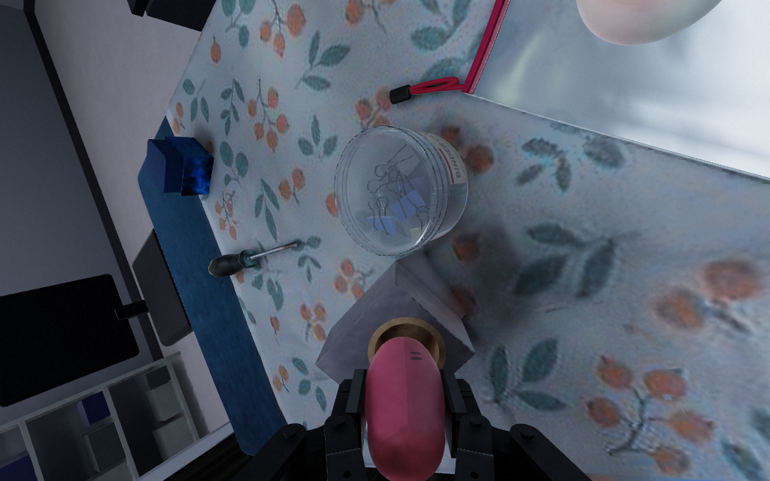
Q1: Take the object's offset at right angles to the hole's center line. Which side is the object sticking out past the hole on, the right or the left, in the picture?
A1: left
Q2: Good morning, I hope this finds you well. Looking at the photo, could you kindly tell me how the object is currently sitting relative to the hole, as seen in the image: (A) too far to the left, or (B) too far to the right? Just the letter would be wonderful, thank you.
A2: A
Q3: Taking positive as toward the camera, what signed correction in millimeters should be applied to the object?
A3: -4.2 mm
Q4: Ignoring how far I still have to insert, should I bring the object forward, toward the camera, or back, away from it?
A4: I should bring it back.
